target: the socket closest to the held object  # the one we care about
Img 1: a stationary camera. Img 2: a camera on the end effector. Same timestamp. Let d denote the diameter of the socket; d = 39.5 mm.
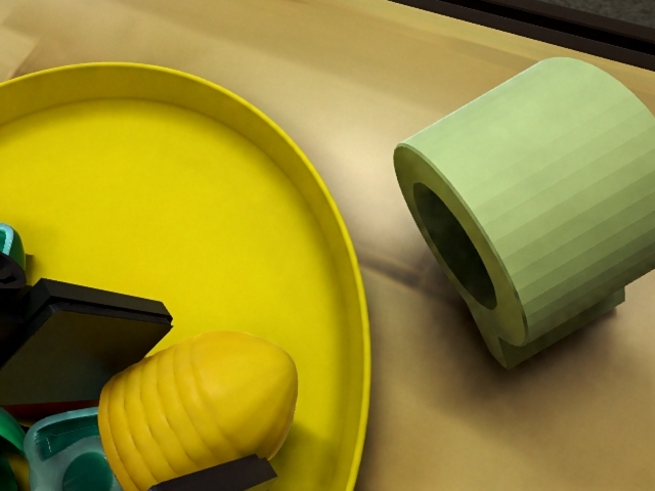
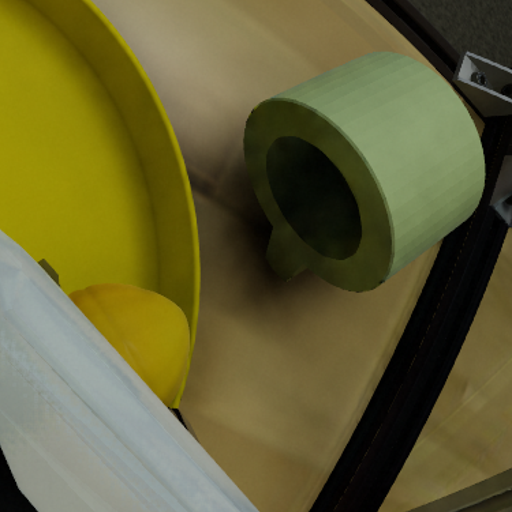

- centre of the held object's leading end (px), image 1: (291, 360)
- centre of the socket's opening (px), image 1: (452, 246)
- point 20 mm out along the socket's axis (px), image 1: (387, 283)
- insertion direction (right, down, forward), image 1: [0.86, -0.50, 0.01]
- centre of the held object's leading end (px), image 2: (182, 313)
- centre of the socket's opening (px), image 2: (311, 199)
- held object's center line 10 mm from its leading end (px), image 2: (148, 334)
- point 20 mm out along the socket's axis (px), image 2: (258, 231)
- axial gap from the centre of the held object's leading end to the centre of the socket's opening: 51.4 mm
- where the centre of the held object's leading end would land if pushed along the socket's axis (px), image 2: (331, 218)
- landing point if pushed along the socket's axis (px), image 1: (466, 257)
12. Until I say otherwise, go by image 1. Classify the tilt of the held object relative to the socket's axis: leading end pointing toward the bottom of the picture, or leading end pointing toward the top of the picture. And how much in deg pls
2° up
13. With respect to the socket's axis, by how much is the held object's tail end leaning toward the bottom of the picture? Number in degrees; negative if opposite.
2
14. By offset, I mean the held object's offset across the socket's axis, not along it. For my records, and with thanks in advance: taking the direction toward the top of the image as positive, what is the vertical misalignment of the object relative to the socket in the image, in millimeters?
-4.4 mm
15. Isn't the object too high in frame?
No
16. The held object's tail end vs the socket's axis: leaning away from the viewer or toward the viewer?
away
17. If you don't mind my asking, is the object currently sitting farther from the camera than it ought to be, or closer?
closer
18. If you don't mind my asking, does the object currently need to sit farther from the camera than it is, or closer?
farther
